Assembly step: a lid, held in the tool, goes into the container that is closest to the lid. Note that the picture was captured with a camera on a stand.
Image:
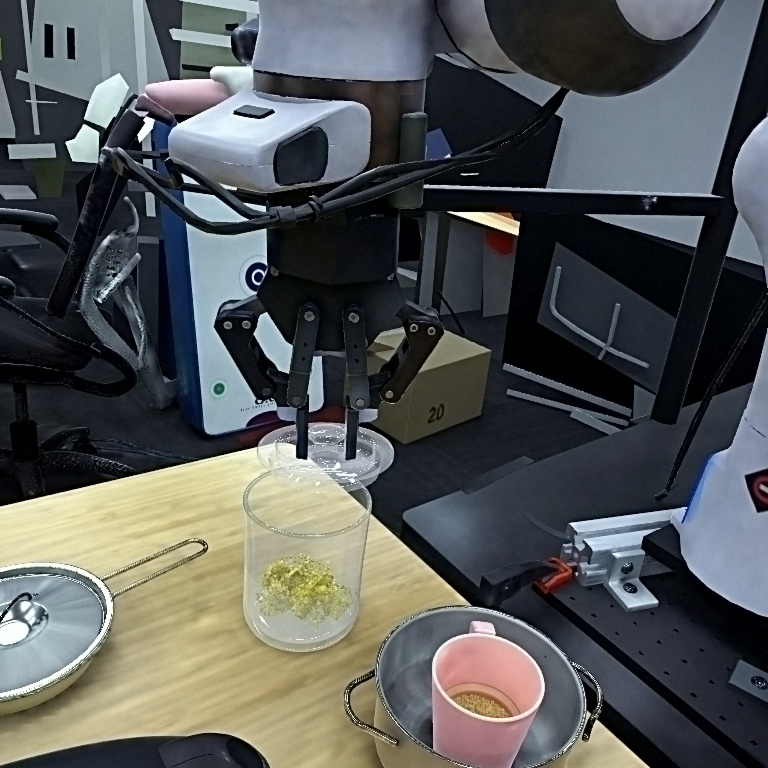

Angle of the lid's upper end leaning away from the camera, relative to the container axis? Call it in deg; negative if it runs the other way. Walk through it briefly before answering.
If it were straight, the lid would be seen about 59° from end-on
It's seen about 67° from end-on
Its upper end leans 67 - 59 = 8° further from the camera, so its bottom points nearer to the camera
Answer: 8
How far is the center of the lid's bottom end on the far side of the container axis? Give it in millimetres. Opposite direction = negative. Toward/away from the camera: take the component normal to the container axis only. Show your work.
Bottom at [325, 470], container at [308, 497]
Gap along the axis ≈ 23.4 mm
Pushed straight in, it lands at [323, 500]
Its miss has a component of 2.4 px nearer to the camera
Scale that way ≈ 0.83 px/mm
Offset = 2.4 / 0.83 = 2.9 mm
Answer: -2.9
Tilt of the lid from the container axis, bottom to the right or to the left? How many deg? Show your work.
Bottom at [325, 470]
20 mm back along its center line: [326, 442]
If it were straight, that would be at [327, 444]
The difference has a component of 1.0 px to the left
At about 1.55 px/mm, that's 1.0 / 1.55 = 0.6 mm
Its upper end leans asin(0.6 / 20) = 2° that way, so its bottom points to the right
Answer: right, 2°
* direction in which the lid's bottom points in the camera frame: [-0.06, 0.96, 0.28]
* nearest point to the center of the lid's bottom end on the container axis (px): [310, 467]
